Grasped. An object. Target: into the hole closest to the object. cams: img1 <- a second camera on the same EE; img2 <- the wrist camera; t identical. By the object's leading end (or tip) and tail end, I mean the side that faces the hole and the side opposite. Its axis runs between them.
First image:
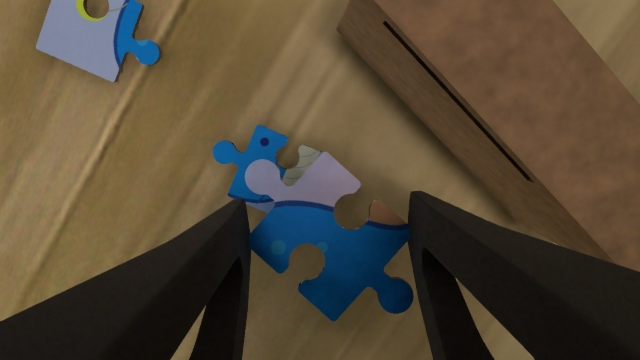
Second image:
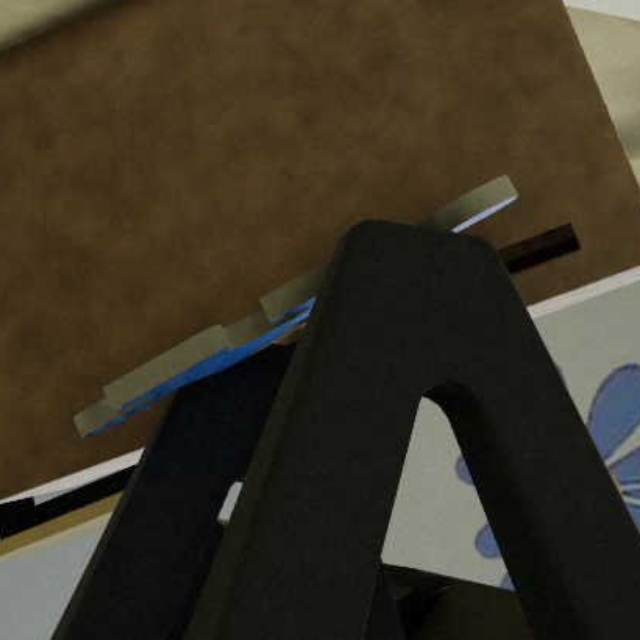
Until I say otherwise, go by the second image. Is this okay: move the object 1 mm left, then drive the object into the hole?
Not yet. Tilt the object's tail end 6.4° up in the image, pivoting on its leading end. Roll it 7.9° clockwise, as seen from its tail end. Then make that move, and push it straight in.
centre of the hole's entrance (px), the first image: (460, 104)
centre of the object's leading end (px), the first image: (369, 190)
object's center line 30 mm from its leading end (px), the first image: (289, 280)
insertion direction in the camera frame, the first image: [0.71, -0.70, -0.10]
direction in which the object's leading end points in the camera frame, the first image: [0.67, -0.75, 0.00]
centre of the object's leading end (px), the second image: (332, 297)
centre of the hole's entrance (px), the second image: (390, 304)
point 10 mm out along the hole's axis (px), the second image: (371, 302)
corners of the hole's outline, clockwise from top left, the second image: (209, 358), (570, 222), (580, 248), (217, 383)
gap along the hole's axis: 30 mm
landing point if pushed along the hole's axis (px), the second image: (394, 304)
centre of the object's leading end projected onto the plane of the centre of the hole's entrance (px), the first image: (459, 103)
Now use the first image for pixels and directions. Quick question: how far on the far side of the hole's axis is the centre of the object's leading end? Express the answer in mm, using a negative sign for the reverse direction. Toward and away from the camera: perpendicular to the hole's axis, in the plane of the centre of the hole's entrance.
0
